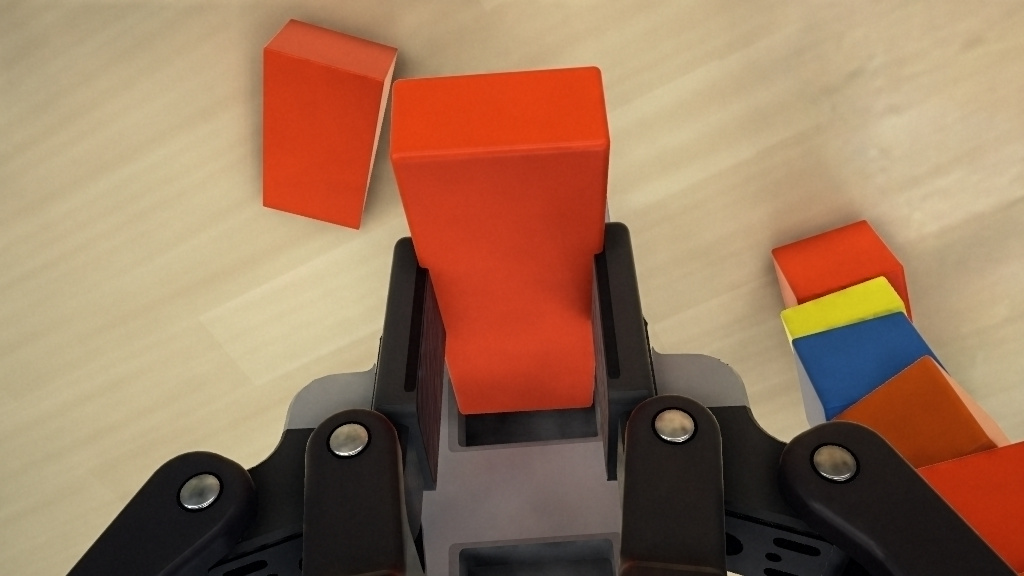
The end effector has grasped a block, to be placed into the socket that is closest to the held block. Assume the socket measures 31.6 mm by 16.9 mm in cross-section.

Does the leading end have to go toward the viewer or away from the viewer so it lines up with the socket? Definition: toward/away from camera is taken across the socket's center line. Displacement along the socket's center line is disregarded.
toward

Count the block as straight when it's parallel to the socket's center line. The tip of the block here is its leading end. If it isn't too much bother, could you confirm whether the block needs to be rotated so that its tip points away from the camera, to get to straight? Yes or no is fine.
No

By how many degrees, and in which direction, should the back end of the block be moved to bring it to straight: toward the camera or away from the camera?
3°, away from the camera

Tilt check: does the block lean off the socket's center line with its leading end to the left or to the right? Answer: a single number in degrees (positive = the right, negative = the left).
-1

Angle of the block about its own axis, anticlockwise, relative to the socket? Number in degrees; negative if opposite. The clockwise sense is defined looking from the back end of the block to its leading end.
0

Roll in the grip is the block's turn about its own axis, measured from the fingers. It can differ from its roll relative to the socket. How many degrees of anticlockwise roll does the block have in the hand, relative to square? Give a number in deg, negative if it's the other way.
1

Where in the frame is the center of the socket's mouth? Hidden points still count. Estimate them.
(527, 407)

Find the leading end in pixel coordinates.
(524, 381)

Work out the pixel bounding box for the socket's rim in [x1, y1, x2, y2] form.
[457, 368, 601, 447]

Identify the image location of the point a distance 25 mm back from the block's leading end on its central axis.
(519, 329)

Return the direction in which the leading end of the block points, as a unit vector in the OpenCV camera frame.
[0.05, 0.51, 0.86]

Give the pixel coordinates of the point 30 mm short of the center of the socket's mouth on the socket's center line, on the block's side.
(516, 341)

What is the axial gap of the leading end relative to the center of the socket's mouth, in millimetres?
4.3 mm

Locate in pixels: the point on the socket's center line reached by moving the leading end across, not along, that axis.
(525, 398)

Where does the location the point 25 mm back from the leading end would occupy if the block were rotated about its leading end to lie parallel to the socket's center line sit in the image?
(515, 324)
